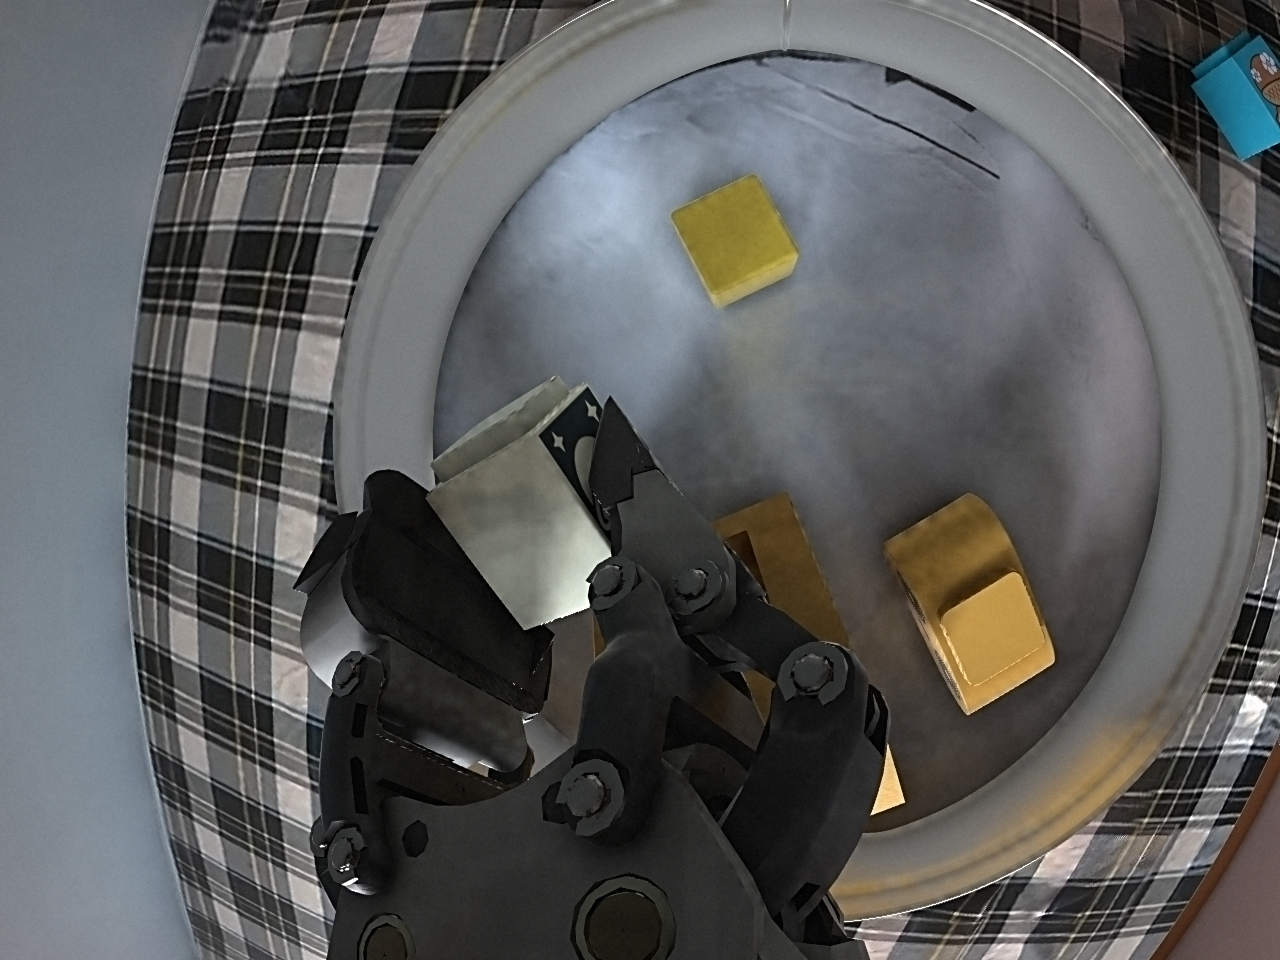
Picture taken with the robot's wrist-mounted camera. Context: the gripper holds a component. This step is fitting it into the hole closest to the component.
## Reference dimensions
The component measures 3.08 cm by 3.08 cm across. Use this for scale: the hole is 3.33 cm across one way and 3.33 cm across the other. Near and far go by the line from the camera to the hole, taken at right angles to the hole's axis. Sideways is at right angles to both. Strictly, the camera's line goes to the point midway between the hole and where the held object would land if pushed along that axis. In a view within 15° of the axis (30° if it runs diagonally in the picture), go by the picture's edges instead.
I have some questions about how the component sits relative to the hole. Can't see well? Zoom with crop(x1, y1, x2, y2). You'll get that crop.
crop(440, 310, 970, 840)
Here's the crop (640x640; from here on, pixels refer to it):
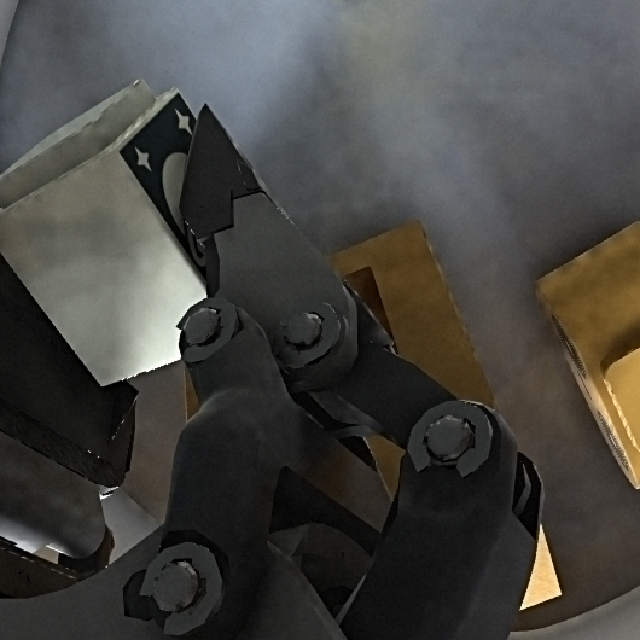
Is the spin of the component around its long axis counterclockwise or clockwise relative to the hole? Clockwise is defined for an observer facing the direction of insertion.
clockwise
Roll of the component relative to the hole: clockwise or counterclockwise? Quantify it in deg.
clockwise, 12°
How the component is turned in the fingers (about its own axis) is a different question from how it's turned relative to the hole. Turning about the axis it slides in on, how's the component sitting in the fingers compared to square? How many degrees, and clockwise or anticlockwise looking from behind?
10 degrees clockwise
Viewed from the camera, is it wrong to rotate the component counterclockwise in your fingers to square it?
No
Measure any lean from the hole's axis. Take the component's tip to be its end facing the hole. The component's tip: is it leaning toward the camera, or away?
toward
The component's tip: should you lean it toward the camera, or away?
away
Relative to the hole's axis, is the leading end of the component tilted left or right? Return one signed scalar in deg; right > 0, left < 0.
1
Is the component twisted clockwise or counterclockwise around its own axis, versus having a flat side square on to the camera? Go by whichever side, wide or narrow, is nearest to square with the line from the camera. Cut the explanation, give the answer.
clockwise
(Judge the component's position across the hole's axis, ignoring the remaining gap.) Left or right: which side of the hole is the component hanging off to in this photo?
left
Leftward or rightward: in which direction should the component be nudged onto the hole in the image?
Rightward
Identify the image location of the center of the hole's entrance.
(312, 347)
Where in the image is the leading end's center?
(192, 315)
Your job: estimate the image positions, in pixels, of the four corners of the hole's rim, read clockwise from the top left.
(233, 320), (370, 265), (406, 378), (246, 436)
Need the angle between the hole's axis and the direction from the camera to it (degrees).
44°
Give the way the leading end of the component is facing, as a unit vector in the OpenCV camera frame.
[0.52, 0.81, 0.26]
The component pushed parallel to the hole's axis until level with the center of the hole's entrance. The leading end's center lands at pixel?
(248, 391)
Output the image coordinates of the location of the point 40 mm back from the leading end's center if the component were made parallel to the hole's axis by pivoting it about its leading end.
(78, 153)
